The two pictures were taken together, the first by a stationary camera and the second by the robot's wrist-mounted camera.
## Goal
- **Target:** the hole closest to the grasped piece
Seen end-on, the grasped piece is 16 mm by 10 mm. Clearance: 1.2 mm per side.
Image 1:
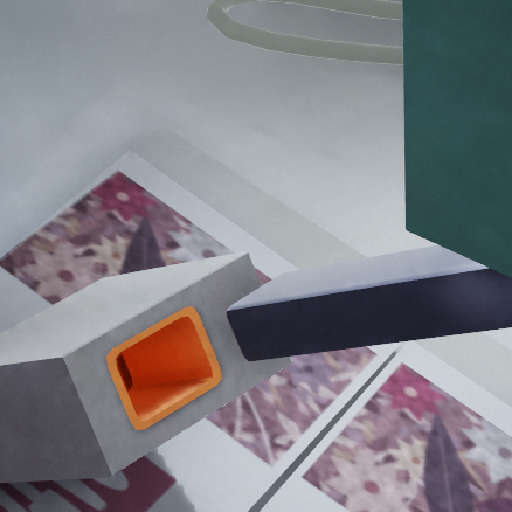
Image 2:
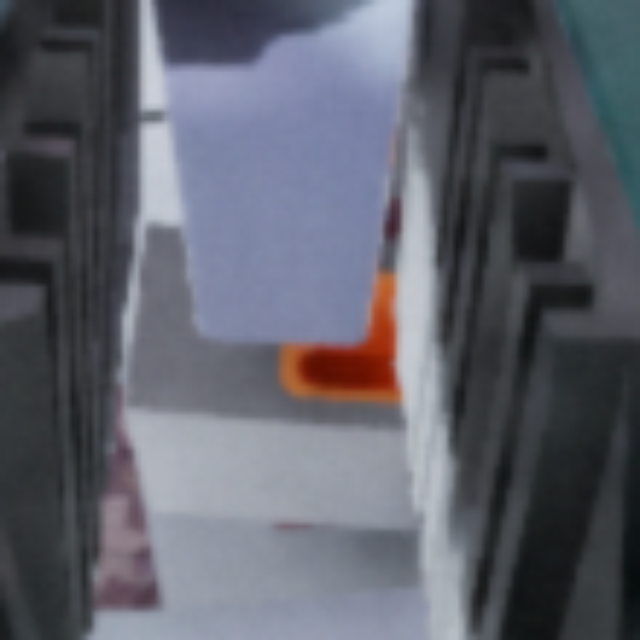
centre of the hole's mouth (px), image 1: (165, 367)
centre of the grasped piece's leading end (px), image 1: (264, 317)
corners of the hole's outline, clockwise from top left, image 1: (112, 356), (189, 312), (215, 378), (140, 424)
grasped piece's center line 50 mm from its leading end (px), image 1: (493, 281)
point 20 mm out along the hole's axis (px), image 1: (241, 358)
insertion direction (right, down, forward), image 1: [-0.57, 0.12, 0.81]
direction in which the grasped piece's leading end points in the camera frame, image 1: [-0.58, 0.13, 0.80]
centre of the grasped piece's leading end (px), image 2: (284, 297)
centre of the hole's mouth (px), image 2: (387, 336)
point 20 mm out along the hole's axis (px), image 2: (403, 261)
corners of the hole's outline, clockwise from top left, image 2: (304, 276), (475, 288), (472, 397), (296, 385)
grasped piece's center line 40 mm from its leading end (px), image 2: (284, 87)
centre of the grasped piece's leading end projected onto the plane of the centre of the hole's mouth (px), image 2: (282, 355)
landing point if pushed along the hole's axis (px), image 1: (202, 325)
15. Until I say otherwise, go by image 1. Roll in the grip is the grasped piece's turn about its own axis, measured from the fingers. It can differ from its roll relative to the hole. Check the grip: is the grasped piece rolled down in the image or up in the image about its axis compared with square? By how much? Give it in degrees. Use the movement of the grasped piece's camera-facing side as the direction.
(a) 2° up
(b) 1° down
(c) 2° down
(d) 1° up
a
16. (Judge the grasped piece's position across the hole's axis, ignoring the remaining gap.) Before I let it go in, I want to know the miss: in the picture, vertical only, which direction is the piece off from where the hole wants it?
Up
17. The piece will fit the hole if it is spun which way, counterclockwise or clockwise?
clockwise
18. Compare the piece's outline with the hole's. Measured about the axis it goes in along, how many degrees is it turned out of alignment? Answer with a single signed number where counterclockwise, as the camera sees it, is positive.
+2 degrees
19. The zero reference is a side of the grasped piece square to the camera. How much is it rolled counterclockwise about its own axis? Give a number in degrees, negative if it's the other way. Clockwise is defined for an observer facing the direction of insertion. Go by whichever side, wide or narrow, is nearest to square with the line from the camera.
18
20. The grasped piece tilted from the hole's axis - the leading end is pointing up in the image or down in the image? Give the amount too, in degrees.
0°
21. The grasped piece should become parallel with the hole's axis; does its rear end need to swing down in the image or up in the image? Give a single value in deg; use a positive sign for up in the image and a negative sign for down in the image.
0
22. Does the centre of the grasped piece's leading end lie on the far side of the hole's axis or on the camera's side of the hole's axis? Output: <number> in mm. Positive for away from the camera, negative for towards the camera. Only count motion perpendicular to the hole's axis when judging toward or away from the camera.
9.4
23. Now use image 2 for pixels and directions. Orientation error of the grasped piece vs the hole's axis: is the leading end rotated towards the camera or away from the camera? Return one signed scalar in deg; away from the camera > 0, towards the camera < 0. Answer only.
0
